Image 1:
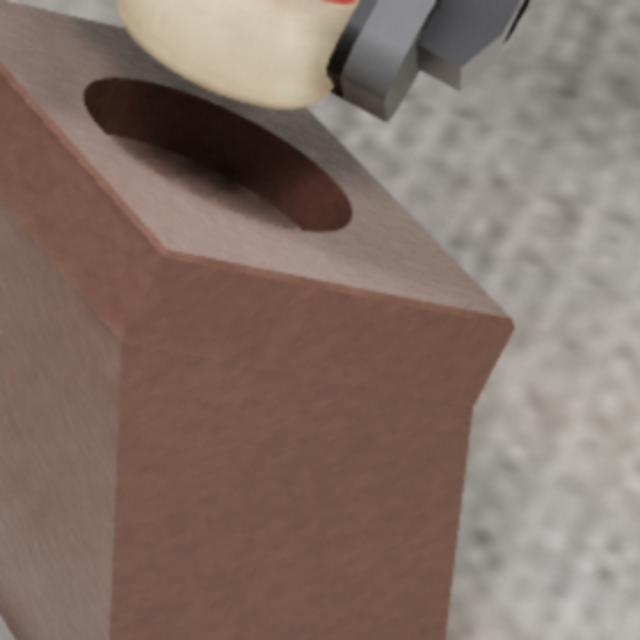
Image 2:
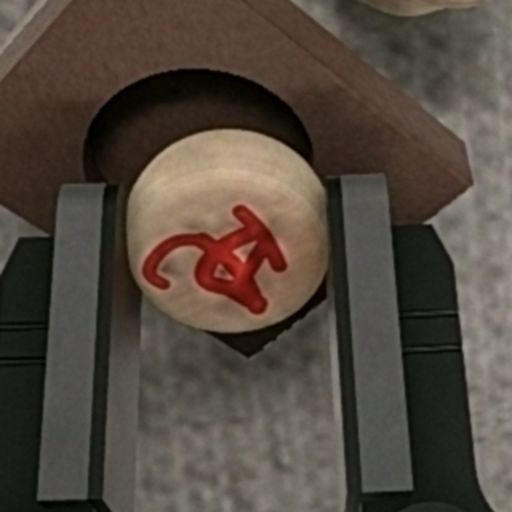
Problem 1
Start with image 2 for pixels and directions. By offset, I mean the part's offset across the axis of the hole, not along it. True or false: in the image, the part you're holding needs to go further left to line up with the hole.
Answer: True

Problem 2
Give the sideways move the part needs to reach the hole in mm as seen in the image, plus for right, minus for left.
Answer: -4.3 mm

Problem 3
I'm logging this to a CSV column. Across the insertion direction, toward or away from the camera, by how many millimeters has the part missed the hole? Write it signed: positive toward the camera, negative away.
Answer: 1.7

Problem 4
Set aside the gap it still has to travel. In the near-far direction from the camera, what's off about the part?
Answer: It's too near the camera.

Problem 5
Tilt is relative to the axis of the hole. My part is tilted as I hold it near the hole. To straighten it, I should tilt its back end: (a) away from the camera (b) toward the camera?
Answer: a

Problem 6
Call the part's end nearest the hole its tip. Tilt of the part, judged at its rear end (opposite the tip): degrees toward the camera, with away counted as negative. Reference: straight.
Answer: 5°
